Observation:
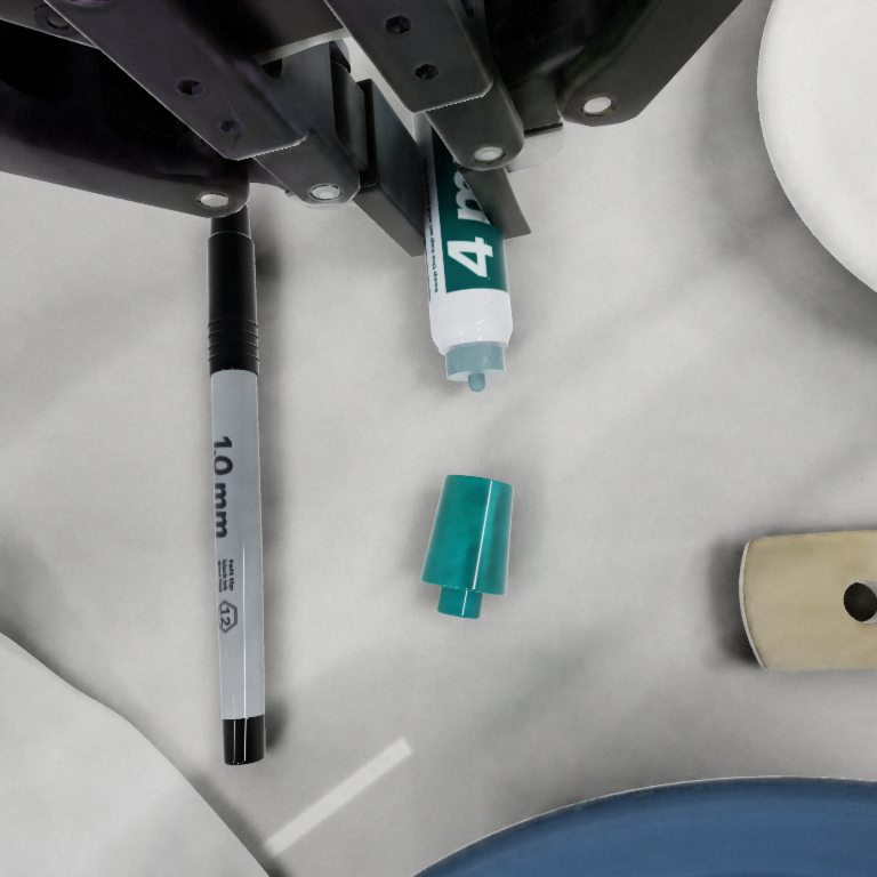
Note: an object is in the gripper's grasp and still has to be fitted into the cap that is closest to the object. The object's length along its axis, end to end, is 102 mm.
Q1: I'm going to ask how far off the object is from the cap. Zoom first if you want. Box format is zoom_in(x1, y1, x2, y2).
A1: zoom_in(290, 230, 650, 590)
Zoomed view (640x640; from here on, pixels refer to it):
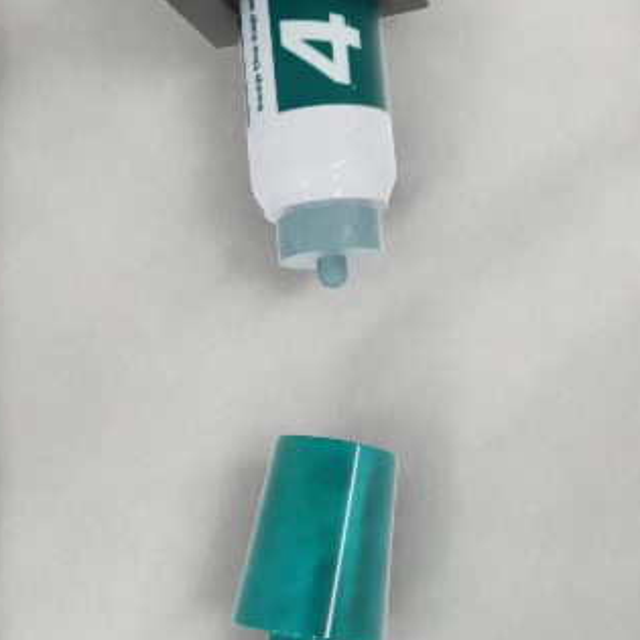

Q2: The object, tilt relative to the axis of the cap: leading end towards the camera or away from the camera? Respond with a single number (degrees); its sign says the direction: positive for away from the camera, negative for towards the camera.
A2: 5

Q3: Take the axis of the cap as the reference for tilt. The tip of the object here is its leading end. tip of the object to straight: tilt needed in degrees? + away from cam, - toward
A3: -5°

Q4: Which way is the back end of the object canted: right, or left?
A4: It's canted left.

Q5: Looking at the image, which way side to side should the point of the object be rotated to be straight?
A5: Left

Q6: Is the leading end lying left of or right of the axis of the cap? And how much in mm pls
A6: Left, 3.2 mm

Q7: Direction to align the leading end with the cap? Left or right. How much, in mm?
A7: Right, 3.2 mm
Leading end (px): (334, 289)
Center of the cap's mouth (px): (336, 446)
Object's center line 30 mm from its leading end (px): (311, 47)
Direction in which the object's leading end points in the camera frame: [0.09, 0.99, -0.10]
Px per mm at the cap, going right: 8.4
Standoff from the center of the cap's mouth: 18.4 mm
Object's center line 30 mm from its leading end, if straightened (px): (371, 56)
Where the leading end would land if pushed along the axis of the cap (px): (309, 439)
